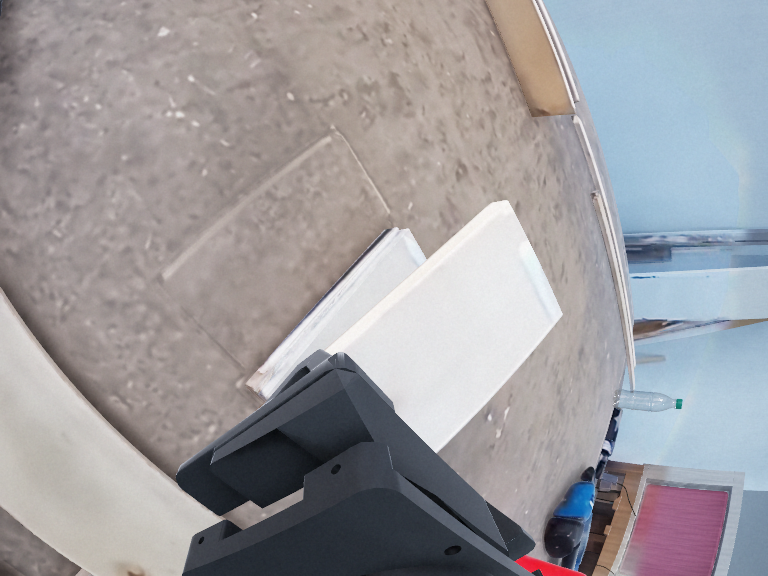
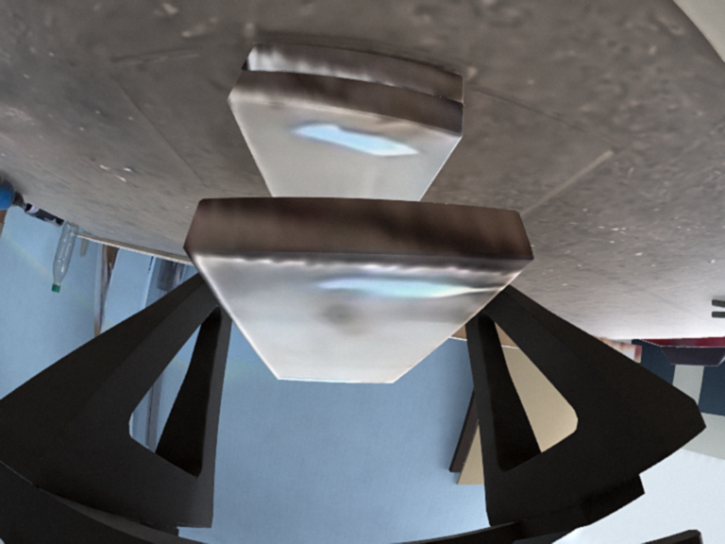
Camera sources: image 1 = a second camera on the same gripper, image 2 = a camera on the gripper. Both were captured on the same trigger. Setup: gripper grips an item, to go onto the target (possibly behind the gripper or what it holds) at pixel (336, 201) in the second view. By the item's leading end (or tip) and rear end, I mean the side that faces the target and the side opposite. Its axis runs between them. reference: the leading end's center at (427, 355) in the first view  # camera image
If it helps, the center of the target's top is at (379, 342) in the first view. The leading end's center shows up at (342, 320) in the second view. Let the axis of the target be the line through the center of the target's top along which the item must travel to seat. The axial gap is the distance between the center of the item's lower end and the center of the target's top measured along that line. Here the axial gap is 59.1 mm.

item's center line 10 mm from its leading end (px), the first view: (437, 360)
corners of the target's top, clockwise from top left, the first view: (409, 226), (453, 305), (345, 469), (264, 396)
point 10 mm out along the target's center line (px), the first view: (390, 344)
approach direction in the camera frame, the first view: [-0.70, 0.03, 0.72]
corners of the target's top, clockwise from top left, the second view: (218, 95), (464, 137), (387, 249), (287, 229)
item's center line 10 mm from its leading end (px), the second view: (342, 342)
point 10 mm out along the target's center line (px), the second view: (332, 219)
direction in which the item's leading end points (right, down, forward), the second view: [-0.01, -0.87, 0.49]
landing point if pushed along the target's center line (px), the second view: (368, 194)
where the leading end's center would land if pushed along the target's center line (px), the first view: (352, 345)
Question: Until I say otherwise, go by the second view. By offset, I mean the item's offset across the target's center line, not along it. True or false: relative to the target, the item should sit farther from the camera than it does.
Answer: True
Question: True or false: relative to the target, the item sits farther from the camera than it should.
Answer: False
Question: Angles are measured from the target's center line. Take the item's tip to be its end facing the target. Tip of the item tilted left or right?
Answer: Left
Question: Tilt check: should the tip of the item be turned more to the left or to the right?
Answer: right
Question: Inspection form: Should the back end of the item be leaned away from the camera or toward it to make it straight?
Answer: The back end should be leaned 21.3° away from the camera.
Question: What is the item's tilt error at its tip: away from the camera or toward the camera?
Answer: The tip is off by 21.3° away from the camera.
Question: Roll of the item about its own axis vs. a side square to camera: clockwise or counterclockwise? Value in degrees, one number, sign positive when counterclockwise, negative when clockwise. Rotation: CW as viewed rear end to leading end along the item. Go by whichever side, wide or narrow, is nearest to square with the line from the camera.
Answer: -3.2
